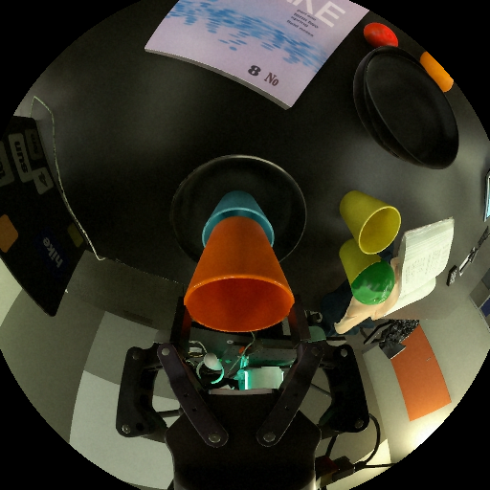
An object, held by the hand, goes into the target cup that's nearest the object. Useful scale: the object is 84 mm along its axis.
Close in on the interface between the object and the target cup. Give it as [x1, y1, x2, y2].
[110, 180, 290, 360]
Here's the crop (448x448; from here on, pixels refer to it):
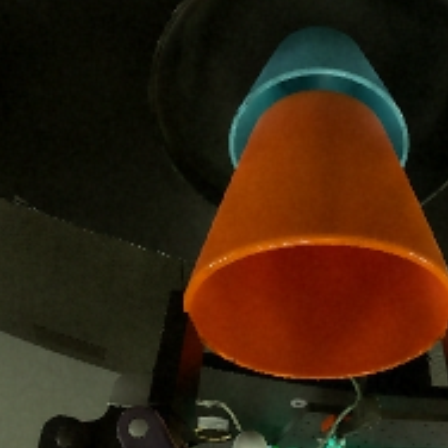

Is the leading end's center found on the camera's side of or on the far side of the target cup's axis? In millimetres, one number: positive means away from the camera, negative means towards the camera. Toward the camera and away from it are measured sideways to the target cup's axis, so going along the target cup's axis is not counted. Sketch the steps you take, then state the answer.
Leading end at [318, 145], target cup at [319, 151]
Gap along the axis ≈ 6.1 mm
Pushed straight in, it lands at [318, 137]
Its miss has a component of 14.7 px towards the camera
Scale that way ≈ 1.94 px/mm
Offset = 14.7 / 1.94 = 7.6 mm
Answer: -7.6

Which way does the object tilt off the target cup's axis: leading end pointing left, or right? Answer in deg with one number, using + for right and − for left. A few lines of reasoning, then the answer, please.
Leading end at [318, 145]
50 mm back along its center line: [320, 238]
If it were straight, that would be at [319, 232]
The difference has a component of 0.0 px right
At about 3.06 px/mm, that's 0.0 / 3.06 = 0.0 mm
Its tail end leans asin(0.0 / 50) = 0° that way
Answer: 0

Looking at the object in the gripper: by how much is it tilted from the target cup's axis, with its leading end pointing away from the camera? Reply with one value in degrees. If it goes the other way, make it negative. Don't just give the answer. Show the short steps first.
If it were straight, the object would be seen about 34° from end-on
It's seen about 38° from end-on
Its tail end leans 38 - 34 = 4° away from the camera, so its leading end points towards the camera
Answer: -4

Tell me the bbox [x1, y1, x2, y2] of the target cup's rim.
[234, 75, 403, 213]

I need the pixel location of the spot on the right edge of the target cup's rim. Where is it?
[403, 150]

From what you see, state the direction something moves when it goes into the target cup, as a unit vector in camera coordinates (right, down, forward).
[-0.04, -0.59, 0.80]

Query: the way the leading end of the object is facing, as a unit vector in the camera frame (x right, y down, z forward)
[-0.04, -0.64, 0.77]
